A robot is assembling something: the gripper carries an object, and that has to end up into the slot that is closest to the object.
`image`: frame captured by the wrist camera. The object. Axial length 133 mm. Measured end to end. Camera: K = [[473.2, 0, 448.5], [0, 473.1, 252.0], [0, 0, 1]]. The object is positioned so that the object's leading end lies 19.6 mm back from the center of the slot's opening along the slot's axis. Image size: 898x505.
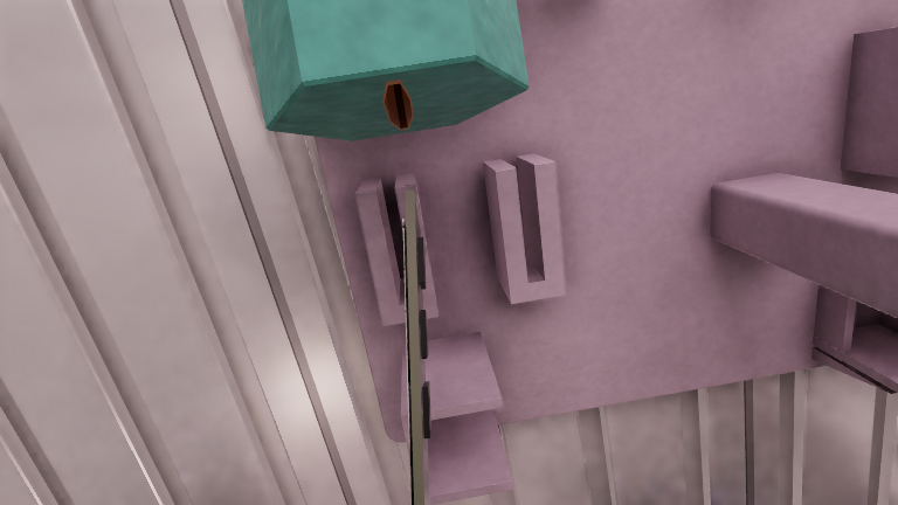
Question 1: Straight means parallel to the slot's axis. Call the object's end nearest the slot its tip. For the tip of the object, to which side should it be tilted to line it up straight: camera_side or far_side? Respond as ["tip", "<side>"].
["tip", "camera_side"]
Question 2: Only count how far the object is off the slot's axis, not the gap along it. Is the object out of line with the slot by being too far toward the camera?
No
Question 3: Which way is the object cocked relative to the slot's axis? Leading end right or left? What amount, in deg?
right, 8°
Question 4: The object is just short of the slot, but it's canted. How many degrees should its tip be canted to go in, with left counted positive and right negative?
+8°
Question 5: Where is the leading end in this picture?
(414, 213)
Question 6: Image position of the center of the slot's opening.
(399, 110)
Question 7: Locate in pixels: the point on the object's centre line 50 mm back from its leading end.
(422, 470)
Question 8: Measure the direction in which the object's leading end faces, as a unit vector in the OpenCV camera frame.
[-0.04, -0.98, 0.18]
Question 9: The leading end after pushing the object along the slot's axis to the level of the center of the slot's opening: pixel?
(398, 119)
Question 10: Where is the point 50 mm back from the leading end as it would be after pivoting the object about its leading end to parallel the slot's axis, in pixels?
(453, 445)
